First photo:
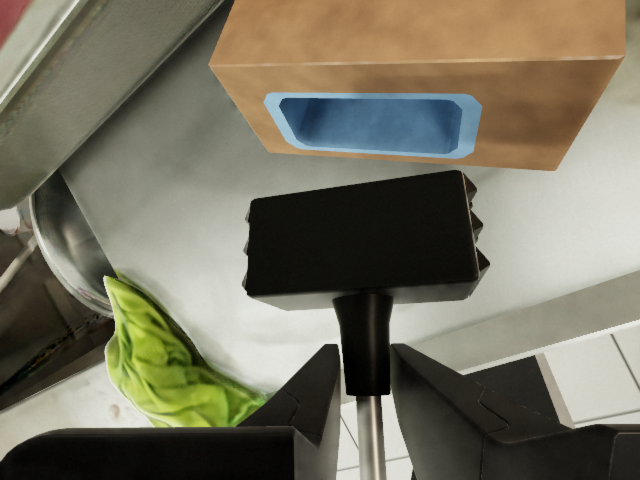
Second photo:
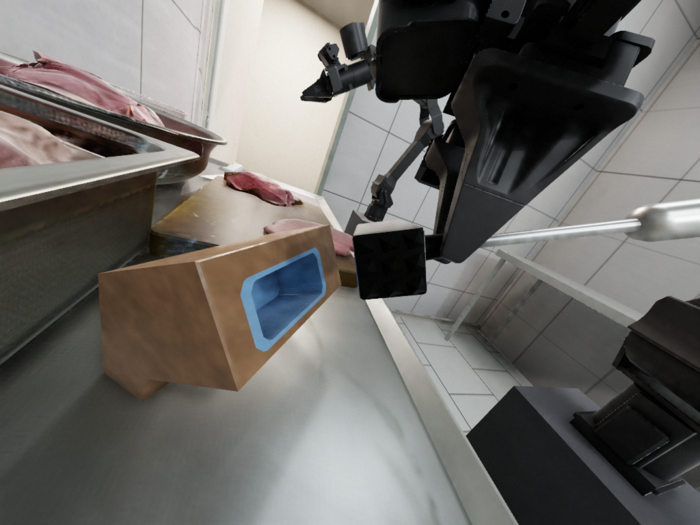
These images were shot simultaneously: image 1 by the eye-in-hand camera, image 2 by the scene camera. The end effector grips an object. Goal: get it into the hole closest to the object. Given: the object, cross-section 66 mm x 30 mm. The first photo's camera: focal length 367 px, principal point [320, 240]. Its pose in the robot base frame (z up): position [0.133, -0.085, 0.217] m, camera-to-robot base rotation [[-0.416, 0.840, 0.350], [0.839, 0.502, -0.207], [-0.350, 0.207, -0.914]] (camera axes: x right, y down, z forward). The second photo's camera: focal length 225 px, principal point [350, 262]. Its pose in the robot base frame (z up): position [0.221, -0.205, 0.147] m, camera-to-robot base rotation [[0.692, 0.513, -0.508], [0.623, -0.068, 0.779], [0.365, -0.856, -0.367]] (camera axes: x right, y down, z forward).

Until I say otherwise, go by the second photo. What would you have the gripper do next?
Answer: Swing the object's rear end 14.9° nearer to the camera, pivoting on its leading end. Move the object 17 mm toward the bottom of the picture and 3 mm nearer to the camera. Then slide it straight in.
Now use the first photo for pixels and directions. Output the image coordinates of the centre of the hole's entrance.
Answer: [367, 126]
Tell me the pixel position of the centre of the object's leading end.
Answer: [357, 203]
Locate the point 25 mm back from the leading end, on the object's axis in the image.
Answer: [361, 282]
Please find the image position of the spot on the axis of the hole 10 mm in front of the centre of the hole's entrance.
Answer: [362, 149]
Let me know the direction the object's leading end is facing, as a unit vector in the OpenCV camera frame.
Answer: [-0.02, -0.95, 0.32]
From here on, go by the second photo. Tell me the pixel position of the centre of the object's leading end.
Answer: [357, 255]
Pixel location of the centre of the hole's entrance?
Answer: [295, 288]
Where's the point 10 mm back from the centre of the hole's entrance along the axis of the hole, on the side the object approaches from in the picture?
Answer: [310, 288]
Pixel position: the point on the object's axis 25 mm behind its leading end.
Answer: [402, 250]
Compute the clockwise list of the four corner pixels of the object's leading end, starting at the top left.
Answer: [355, 224], [360, 266], [359, 302], [351, 235]
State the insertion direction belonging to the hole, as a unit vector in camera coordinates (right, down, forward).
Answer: [-0.94, 0.09, 0.34]
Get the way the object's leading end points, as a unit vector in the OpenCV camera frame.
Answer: [-0.99, 0.11, 0.08]
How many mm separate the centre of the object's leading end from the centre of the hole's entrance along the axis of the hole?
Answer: 40 mm
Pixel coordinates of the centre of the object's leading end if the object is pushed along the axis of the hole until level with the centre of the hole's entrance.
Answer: [296, 261]
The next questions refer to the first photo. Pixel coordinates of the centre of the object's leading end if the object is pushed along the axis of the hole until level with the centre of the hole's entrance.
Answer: [381, 100]
